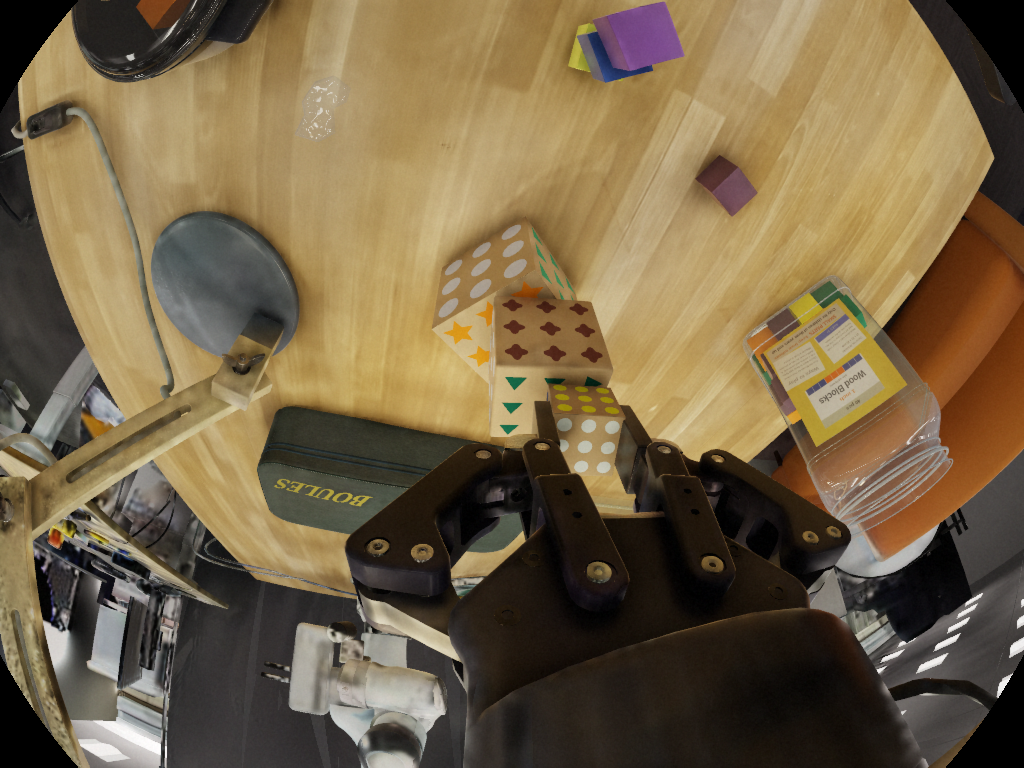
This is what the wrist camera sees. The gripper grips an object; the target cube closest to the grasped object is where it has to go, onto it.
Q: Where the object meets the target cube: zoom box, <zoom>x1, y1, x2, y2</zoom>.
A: <zoom>470, 250, 780, 560</zoom>
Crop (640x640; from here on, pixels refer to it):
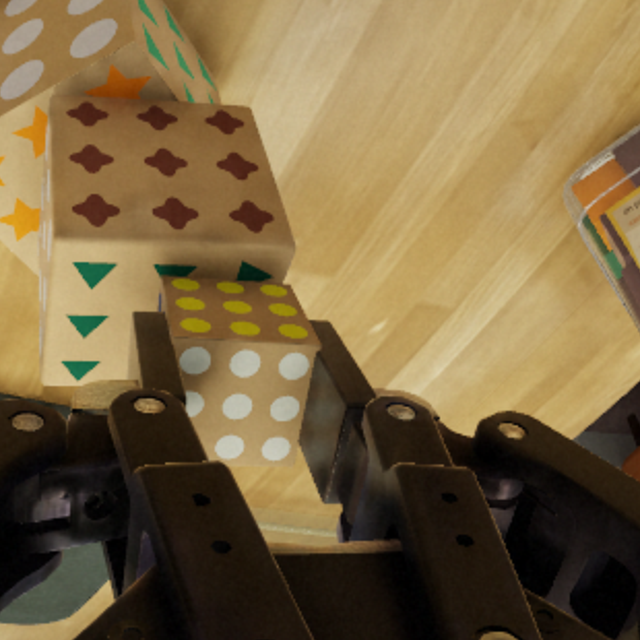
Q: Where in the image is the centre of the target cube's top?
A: [160, 325]
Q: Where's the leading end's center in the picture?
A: [217, 337]
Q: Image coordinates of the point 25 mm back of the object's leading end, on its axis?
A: [233, 395]
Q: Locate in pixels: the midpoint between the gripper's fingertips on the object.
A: [228, 356]
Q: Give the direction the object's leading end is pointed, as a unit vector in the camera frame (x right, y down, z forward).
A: [0.01, -0.39, 0.92]
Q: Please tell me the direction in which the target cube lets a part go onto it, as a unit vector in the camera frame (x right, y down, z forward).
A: [-0.05, -0.74, 0.68]
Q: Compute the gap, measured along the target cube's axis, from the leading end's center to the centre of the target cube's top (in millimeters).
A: 7.6 mm
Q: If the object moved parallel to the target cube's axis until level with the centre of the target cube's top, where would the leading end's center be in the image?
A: [212, 312]
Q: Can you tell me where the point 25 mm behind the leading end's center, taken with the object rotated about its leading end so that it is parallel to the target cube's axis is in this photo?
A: [234, 431]
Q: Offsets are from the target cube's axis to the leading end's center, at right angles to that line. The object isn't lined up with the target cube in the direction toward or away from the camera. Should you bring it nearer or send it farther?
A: Farther
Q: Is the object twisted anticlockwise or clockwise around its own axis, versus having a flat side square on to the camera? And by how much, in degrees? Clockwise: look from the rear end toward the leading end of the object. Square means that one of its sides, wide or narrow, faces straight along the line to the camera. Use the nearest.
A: clockwise, 22°
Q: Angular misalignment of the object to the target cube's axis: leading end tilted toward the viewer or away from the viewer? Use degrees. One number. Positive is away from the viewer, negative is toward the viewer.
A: 24
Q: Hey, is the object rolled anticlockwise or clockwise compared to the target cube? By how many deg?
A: anticlockwise, 1°
